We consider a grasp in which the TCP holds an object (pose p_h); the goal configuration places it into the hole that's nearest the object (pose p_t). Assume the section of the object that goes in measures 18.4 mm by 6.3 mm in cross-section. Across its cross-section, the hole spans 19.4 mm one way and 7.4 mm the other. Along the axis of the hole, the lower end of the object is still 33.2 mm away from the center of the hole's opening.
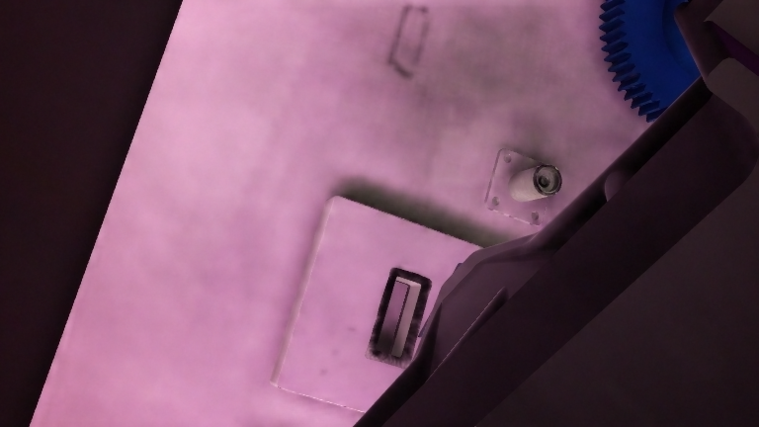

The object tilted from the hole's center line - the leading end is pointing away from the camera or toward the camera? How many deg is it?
2 degrees away

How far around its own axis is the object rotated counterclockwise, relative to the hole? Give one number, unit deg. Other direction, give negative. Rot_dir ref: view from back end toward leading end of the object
-13

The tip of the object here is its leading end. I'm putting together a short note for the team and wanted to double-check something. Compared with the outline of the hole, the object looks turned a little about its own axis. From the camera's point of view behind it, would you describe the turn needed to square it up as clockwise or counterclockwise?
Counterclockwise
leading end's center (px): (450, 306)
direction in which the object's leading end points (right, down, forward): [-0.27, 0.07, 0.96]
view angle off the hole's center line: 19 degrees
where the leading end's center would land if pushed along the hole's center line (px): (399, 306)
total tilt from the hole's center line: 3 degrees
